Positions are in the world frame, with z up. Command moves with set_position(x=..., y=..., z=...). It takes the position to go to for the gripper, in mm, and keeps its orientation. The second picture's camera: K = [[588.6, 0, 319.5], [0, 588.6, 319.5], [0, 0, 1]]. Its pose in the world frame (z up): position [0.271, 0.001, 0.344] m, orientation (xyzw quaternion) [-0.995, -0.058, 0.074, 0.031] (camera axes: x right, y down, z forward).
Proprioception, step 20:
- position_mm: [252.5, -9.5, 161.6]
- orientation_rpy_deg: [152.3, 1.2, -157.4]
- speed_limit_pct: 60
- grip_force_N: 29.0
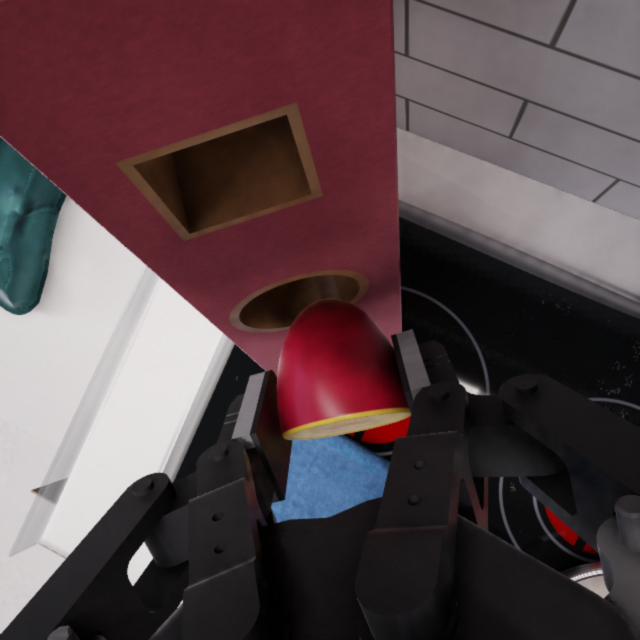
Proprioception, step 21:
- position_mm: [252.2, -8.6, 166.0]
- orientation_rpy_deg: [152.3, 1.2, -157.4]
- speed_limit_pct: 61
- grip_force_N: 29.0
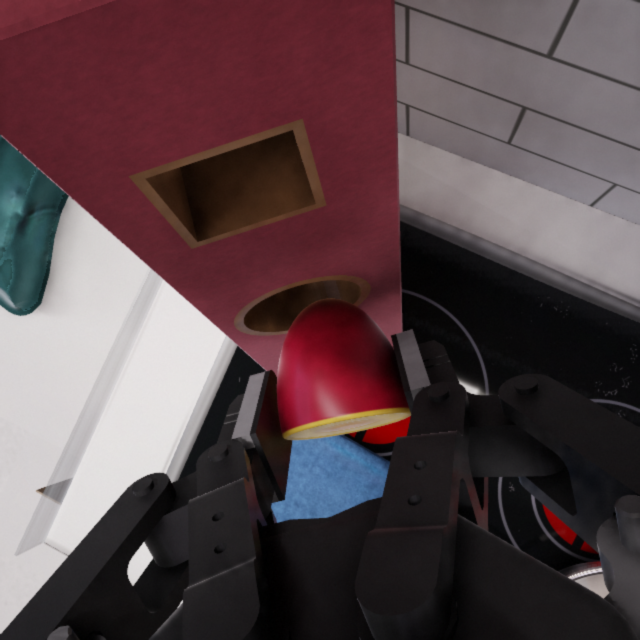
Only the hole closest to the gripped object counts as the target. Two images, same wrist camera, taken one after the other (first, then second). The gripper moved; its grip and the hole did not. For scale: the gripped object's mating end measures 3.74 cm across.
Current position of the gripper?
[252.2, -8.6, 166.0]
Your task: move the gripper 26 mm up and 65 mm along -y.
set_position(x=252.2, y=-73.6, z=192.0)
